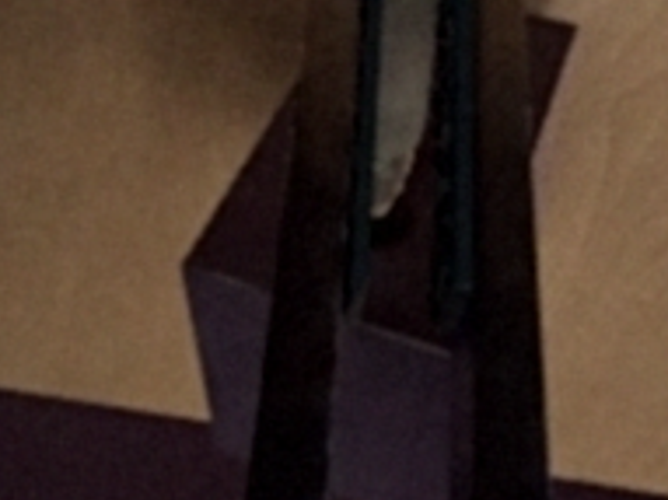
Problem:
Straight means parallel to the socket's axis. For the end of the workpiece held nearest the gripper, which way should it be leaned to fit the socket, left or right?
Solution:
left
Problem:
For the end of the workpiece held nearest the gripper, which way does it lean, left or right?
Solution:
right
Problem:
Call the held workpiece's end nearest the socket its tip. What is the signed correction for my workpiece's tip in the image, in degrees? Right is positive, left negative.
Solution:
5°
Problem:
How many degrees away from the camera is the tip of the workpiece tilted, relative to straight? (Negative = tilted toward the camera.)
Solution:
-4°
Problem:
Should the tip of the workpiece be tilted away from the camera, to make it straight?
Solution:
Yes
